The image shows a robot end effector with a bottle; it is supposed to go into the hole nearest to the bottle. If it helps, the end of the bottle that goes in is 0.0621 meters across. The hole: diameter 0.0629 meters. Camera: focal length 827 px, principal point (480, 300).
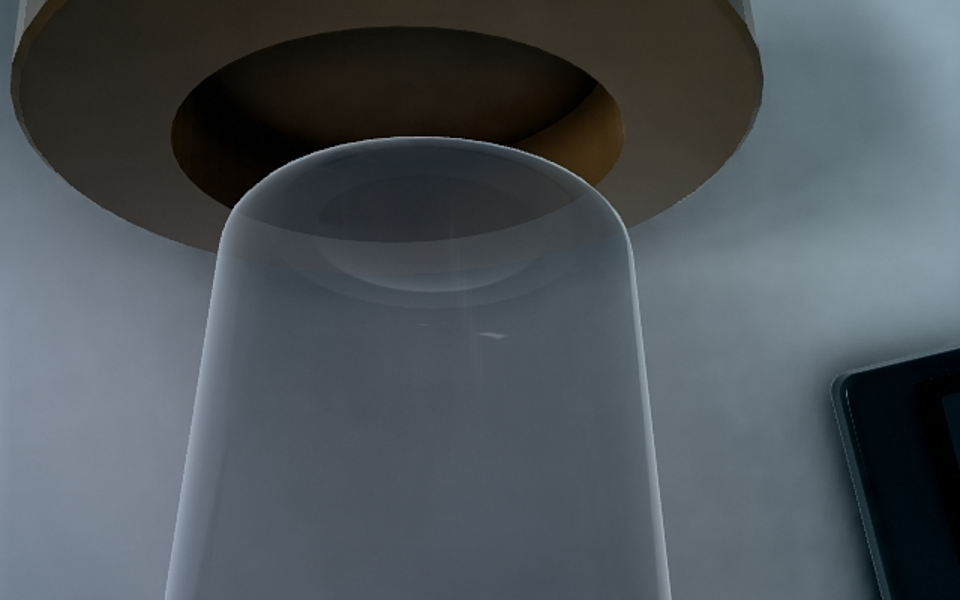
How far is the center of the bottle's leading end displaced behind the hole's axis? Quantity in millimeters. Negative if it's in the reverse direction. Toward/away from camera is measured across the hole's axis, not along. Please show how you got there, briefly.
Leading end at (429, 241), hole at (404, 161)
Gap along the axis ≈ 7.1 mm
Pushed straight in, it lands at (427, 199)
Its miss has a component of 38.7 px away from the viewer
Scale that way ≈ 2.89 px/mm
Offset = 38.7 / 2.89 = 13.4 mm
Answer: 13.4
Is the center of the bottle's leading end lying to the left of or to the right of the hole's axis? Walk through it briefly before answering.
Leading end at (429, 241), hole at (404, 161)
Gap along the axis ≈ 7.1 mm
Pushed straight in, it lands at (427, 199)
Its miss has a component of 22.0 px to the right
Scale that way ≈ 6.61 px/mm
Offset = 22.0 / 6.61 = 3.3 mm
Answer: right
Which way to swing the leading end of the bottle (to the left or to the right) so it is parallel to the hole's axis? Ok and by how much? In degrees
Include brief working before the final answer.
Leading end at (429, 241)
30 mm back along its center line: (425, 425)
If it were straight, that would be at (437, 432)
The difference has a component of 11.6 px to the left
At about 6.97 px/mm, that's 11.6 / 6.97 = 1.7 mm
Its rear end leans asin(1.7 / 30) = 3° that way, so its leading end points to the right
Answer: 3° left
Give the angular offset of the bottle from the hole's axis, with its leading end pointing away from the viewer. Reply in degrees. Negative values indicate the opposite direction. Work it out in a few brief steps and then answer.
If it were straight, the bottle would be seen about 68° from end-on
It's seen about 60° from end-on
Its rear end leans 68 - 60 = 8° toward the viewer, so its leading end points away from the viewer
Answer: 8
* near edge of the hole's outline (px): (395, 26)
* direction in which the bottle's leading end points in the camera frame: [-0.01, -0.90, 0.44]
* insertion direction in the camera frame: [-0.06, -0.95, 0.30]
